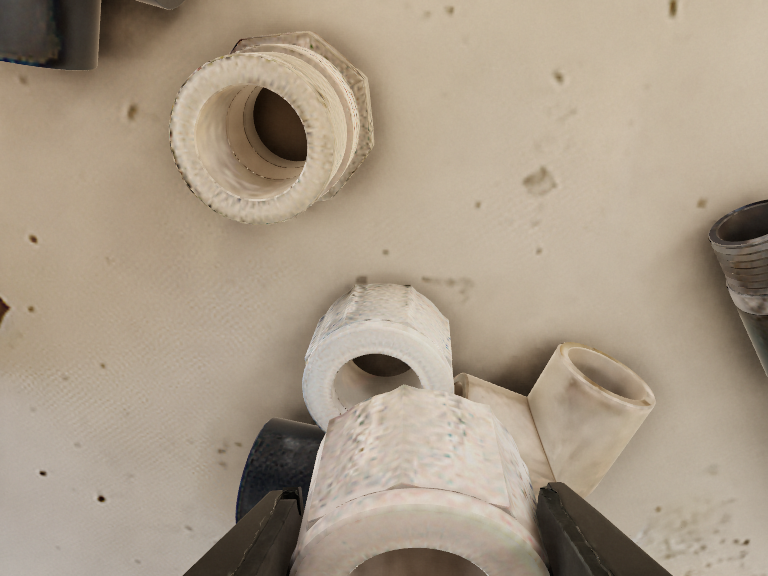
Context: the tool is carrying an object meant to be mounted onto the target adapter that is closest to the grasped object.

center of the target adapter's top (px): (377, 393)
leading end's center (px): (417, 474)
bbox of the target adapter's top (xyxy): [301, 325, 453, 455]
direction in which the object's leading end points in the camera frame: [0.05, -0.41, 0.91]
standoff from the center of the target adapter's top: 35.9 mm
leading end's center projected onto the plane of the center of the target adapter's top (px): (419, 371)
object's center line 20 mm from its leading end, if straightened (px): (416, 564)
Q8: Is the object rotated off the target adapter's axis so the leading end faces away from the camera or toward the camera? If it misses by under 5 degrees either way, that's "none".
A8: none
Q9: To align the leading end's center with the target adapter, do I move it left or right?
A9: left
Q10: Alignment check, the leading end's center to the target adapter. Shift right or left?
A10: left
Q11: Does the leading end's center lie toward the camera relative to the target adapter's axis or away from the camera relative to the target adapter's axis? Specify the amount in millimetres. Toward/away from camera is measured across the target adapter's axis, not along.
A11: toward, 7.3 mm
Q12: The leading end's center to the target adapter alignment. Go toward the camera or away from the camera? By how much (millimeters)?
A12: away, 7.3 mm
